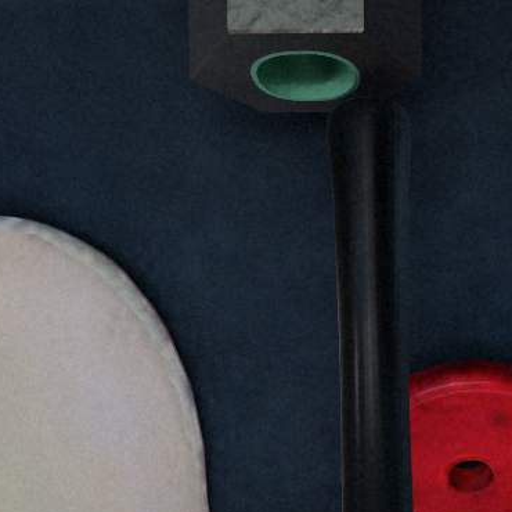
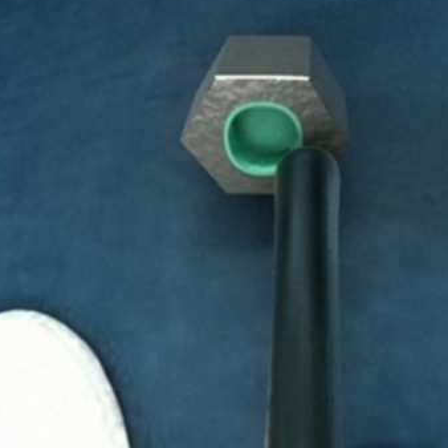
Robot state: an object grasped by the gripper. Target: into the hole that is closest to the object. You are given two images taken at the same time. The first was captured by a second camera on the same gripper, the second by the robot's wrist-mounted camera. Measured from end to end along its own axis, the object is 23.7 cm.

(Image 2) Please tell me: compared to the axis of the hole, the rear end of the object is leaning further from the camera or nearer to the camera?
Further

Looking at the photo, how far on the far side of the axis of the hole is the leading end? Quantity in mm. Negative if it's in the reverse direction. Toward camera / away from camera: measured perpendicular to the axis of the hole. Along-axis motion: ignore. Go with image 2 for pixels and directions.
8.0
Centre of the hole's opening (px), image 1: [306, 78]
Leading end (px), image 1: [368, 109]
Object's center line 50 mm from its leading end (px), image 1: [373, 317]
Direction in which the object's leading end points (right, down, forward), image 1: [-0.02, -1.00, 0.00]
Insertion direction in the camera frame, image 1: [-0.02, -1.00, 0.03]
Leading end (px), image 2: [307, 171]
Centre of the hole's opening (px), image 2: [263, 140]
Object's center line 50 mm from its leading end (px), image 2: [305, 300]
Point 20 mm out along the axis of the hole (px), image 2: [257, 181]
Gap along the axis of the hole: 4.3 mm
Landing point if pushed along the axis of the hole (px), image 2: [307, 163]
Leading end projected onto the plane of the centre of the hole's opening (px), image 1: [368, 91]

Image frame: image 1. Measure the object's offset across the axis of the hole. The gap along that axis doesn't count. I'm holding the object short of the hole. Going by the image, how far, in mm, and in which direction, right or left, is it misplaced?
14.4 mm, right

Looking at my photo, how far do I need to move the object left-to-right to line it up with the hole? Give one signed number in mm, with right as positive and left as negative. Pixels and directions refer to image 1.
-14.4 mm

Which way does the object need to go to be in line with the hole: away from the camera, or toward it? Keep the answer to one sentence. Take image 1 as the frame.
It needs to go toward the camera.

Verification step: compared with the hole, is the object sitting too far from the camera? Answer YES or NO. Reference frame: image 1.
YES
